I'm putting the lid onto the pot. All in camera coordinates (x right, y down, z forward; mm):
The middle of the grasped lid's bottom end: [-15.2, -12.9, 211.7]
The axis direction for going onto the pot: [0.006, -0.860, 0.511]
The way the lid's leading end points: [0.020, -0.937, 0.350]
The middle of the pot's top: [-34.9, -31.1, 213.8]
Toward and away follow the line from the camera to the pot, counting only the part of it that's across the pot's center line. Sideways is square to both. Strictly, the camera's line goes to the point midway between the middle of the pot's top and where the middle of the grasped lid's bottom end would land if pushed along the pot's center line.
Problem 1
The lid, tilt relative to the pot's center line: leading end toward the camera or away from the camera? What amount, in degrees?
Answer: toward, 10 degrees
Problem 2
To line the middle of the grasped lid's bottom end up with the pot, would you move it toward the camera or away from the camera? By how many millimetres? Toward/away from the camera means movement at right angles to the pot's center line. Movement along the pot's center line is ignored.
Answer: toward, 4.5 mm
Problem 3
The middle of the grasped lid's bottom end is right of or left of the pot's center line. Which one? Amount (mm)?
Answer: right, 20.6 mm
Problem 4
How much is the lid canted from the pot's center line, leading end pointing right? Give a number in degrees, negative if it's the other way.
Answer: -1
